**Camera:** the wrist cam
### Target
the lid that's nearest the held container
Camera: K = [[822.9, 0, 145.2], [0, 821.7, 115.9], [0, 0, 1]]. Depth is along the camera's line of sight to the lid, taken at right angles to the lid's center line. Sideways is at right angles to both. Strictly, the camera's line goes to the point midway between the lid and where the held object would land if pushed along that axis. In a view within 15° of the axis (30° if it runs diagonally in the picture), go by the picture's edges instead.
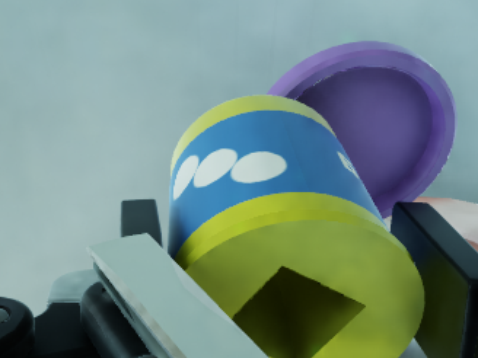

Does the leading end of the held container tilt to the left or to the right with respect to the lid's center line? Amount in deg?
Right, 6°

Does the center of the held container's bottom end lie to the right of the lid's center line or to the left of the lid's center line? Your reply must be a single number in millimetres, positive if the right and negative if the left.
-22.4

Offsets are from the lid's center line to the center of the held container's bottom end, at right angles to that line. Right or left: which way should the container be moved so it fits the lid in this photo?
right

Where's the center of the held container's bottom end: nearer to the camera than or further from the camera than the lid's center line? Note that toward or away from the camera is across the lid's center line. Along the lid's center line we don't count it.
Nearer
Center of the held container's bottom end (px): (253, 162)
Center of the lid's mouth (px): (356, 147)
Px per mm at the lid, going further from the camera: 3.3
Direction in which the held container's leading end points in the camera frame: [-0.03, -0.54, 0.84]
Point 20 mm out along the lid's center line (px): (387, 194)
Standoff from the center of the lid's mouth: 7.7 mm
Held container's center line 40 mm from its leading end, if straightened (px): (305, 276)
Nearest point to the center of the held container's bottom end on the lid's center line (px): (367, 164)
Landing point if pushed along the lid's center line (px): (245, 145)
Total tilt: 6°
